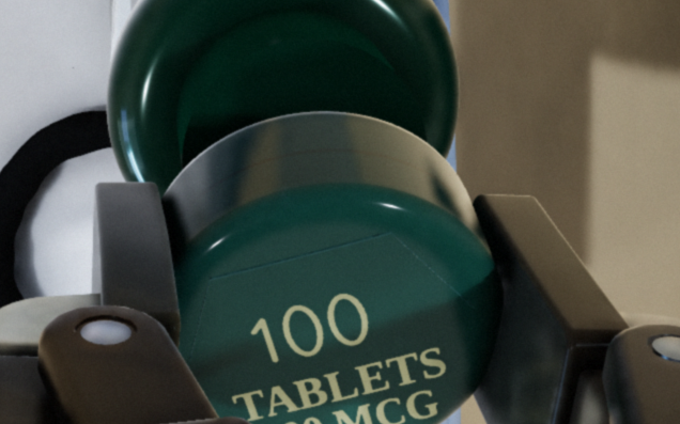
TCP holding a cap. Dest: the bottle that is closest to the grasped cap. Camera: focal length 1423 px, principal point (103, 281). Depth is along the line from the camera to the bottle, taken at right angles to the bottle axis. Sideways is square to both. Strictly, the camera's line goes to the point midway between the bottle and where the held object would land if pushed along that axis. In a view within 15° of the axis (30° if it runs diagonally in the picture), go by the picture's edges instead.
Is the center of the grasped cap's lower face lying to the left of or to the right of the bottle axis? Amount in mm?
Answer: Left, 3.3 mm
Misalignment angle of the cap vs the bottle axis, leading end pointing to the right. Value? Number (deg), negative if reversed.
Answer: +5
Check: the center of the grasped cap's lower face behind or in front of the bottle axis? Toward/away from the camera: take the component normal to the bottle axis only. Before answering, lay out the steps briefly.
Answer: Leading end at (309, 250), bottle at (304, 159)
Gap along the axis ≈ 11.9 mm
Pushed straight on, it lands at (297, 218)
Its miss has a component of 52.4 px away from the viewer
Scale that way ≈ 7.38 px/mm
Offset = 52.4 / 7.38 = 7.1 mm
Final answer: Behind
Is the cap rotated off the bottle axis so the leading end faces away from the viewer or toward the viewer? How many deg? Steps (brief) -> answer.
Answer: Leading end at (309, 250)
10 mm back along its center line: (318, 300)
If it were straight, that would be at (319, 280)
The difference has a component of 19.8 px away from the viewer
At about 8.0 px/mm, that's 19.8 / 8.0 = 2.5 mm
Its tail end leans asin(2.5 / 10) = 14° that way, so its leading end points toward the viewer
Final answer: Toward, 14°
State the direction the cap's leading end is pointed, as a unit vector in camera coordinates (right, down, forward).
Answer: [0.00, -0.60, 0.80]
